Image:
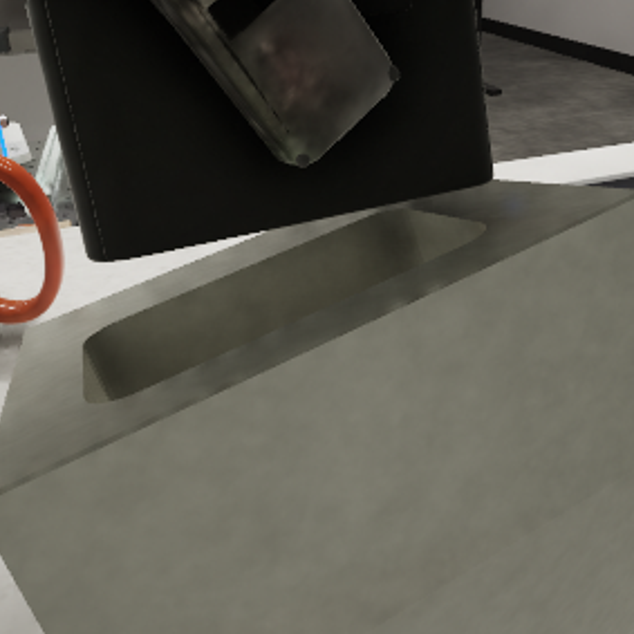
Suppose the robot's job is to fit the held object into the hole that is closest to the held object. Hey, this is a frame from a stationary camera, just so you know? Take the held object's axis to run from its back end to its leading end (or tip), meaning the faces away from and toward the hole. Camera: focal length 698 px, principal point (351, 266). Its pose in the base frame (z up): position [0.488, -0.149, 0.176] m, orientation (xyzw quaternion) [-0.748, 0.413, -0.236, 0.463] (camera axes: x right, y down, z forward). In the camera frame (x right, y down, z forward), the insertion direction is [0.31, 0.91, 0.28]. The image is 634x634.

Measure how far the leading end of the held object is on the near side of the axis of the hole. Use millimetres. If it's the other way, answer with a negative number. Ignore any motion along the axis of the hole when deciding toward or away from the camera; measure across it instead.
-4.5
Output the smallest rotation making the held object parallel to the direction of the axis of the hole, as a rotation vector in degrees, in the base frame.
[-5, -9, 3]
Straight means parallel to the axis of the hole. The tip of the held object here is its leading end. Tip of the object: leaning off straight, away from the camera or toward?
Toward
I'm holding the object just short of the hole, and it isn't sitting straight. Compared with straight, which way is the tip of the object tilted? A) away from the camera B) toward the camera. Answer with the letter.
B
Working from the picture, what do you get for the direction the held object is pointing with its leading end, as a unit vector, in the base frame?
[-0.15, -0.25, -0.96]
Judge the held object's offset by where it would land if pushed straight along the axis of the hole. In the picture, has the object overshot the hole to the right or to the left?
It has overshot to the right.
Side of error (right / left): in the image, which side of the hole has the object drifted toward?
Right
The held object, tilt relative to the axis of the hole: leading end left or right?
Left
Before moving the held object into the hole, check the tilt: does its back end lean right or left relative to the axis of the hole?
Right
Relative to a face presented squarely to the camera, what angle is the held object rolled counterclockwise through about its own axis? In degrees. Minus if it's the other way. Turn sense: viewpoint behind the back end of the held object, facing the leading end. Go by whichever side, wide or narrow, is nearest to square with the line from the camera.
15
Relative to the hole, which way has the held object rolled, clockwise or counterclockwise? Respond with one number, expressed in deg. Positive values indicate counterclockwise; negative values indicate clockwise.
1
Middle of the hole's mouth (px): (275, 285)
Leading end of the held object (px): (284, 210)
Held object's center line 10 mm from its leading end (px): (275, 160)
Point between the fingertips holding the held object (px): (293, 132)
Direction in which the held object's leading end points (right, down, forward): [0.16, 0.97, 0.21]
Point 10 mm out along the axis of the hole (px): (257, 239)
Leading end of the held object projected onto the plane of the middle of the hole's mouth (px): (305, 268)
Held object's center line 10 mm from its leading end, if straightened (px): (266, 162)
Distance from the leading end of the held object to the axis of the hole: 8.2 mm
